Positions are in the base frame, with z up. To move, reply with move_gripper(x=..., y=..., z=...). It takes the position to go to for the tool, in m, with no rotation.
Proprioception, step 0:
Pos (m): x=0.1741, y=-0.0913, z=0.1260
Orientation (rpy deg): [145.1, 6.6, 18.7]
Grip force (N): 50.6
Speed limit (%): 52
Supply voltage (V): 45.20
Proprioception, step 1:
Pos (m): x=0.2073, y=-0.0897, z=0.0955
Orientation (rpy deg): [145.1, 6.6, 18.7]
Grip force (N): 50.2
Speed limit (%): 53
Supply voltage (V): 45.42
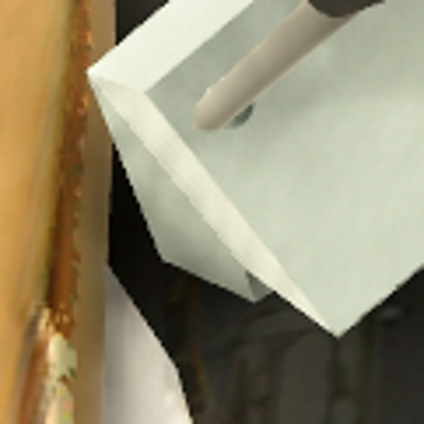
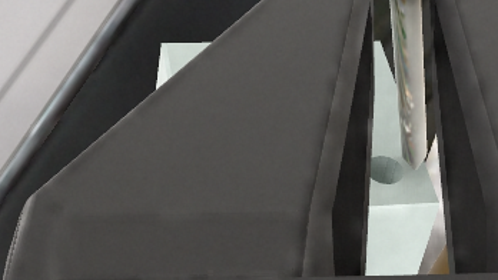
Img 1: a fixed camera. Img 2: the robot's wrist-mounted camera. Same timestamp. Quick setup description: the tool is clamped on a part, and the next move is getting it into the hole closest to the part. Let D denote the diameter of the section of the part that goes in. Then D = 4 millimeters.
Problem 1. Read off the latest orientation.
[145.1, 6.6, 18.7]

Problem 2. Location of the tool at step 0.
x=0.1741, y=-0.0913, z=0.1260
